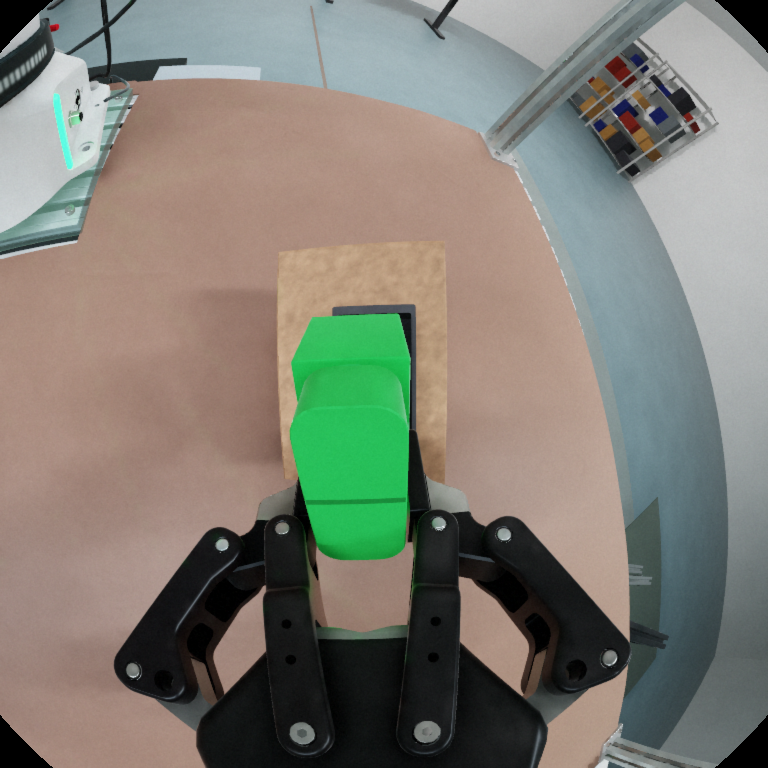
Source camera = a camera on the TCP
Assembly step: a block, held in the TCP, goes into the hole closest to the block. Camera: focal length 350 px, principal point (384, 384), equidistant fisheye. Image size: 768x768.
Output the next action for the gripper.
Tilt the block's tail end 10° left and 24° up in the image, pivoting on its leading end. Then slide it straight in.
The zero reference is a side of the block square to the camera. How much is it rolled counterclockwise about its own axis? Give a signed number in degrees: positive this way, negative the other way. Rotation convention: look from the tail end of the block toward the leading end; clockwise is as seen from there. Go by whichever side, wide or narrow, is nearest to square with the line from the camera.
5
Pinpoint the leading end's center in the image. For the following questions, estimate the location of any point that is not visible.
(359, 392)
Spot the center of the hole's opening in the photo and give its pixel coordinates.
(373, 384)
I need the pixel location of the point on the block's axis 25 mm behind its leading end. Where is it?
(357, 430)
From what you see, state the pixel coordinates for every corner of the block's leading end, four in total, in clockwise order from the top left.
(310, 316), (399, 313), (399, 452), (328, 454)
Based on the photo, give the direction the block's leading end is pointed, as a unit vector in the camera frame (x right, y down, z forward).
[-0.04, -0.49, 0.87]
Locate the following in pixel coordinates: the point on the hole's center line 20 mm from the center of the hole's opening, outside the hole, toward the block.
(365, 388)
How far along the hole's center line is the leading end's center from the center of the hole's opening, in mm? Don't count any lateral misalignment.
Hard to tell from nearly end-on: roughly 29 to 47 mm. A side view would settle it.
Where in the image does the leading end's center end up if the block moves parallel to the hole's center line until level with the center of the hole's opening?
(373, 383)
